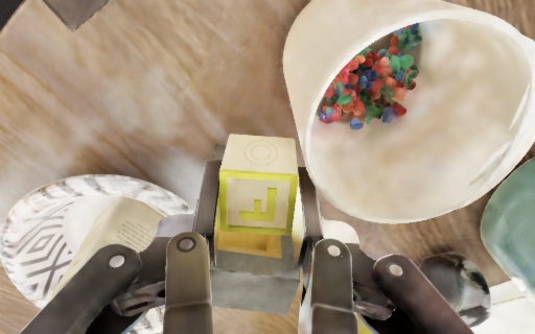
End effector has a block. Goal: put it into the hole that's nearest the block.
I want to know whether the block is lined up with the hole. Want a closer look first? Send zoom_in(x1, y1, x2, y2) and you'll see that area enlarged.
zoom_in(150, 100, 380, 330)
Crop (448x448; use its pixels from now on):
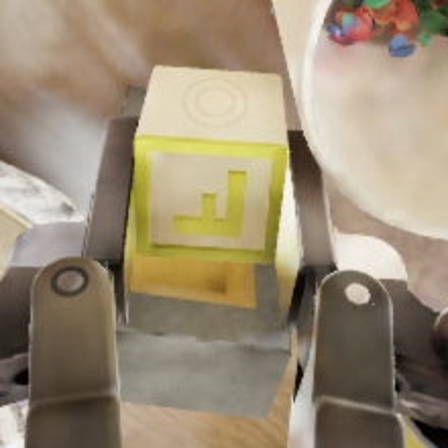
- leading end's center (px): (209, 213)
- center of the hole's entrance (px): (183, 242)
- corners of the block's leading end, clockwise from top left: (153, 169), (270, 178), (274, 266), (135, 256)
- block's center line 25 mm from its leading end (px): (215, 118)
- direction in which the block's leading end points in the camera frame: [-0.07, 0.85, 0.52]
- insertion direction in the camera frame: [-0.22, 0.83, 0.52]
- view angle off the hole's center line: 49 deg
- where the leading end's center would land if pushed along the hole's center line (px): (193, 274)
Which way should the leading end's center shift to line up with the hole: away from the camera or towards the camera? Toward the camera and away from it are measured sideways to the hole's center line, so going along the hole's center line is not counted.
away
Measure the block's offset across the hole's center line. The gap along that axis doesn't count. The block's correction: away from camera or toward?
Away from the camera.
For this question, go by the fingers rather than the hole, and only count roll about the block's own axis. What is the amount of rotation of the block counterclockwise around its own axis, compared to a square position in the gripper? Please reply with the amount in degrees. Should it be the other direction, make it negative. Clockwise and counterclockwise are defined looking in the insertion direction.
-3
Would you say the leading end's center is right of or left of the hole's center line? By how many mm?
right, 4 mm
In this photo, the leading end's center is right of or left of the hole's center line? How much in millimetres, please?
right, 4 mm
